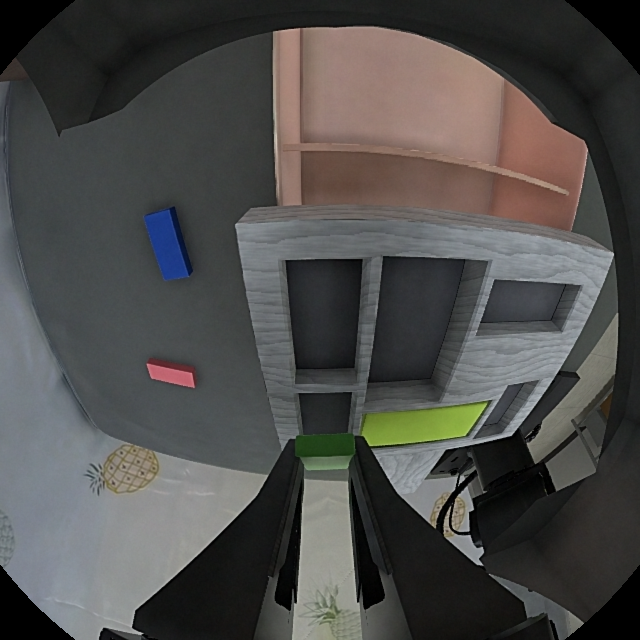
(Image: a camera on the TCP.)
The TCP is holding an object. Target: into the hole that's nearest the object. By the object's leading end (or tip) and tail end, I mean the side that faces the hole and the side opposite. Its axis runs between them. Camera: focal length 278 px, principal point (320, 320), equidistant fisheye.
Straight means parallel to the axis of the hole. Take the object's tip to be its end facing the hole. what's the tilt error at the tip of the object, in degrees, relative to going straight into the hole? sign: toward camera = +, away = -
+17.6°

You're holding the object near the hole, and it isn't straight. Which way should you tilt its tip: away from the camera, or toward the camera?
away
